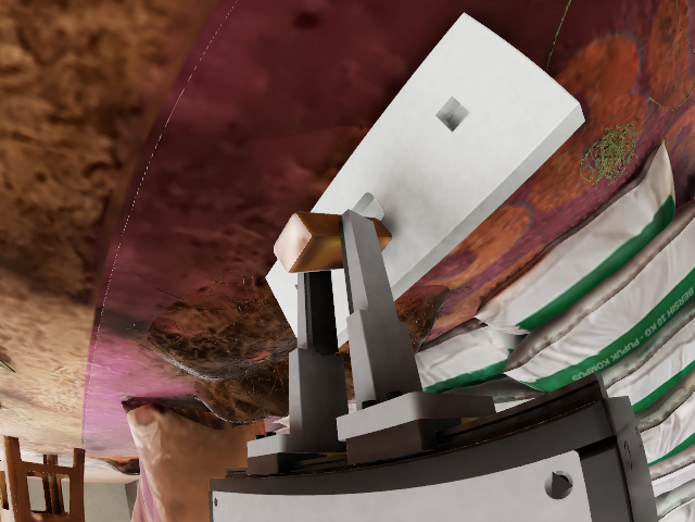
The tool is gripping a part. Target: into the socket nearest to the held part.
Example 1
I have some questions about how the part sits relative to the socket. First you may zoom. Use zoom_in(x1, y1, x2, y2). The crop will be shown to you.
zoom_in(230, 140, 440, 350)
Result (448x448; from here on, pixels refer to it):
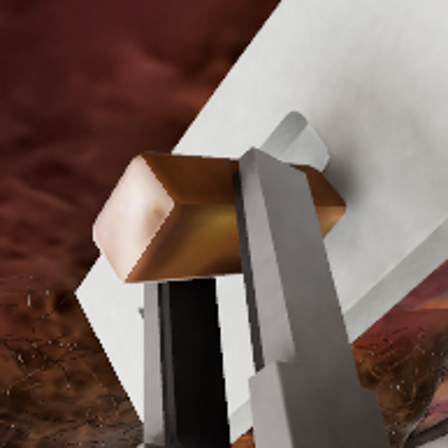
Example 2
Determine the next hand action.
Tilt the part's tail end 4° toward the bottom of the picture and 2° further from the camera, pivoting on its leading end. Twist it 6° clockwise, as seen from its tail end. Move the part 13 mm toward the top of the picture and 8 mm further from the camera. Then push it straight in.
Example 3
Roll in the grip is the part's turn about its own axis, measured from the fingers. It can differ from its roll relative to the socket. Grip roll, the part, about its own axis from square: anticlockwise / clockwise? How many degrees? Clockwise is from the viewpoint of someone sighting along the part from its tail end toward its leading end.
Anticlockwise, 13°
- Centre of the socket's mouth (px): (285, 163)
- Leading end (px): (309, 217)
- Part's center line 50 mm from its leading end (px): (141, 219)
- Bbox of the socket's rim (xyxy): [241, 104, 334, 222]
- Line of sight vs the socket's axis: 40°
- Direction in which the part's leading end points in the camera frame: [0.65, -0.05, 0.76]
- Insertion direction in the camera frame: [0.68, -0.11, 0.73]
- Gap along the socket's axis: 2 mm
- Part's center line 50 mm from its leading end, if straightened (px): (135, 238)
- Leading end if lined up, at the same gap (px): (278, 164)
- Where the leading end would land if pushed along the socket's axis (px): (315, 216)
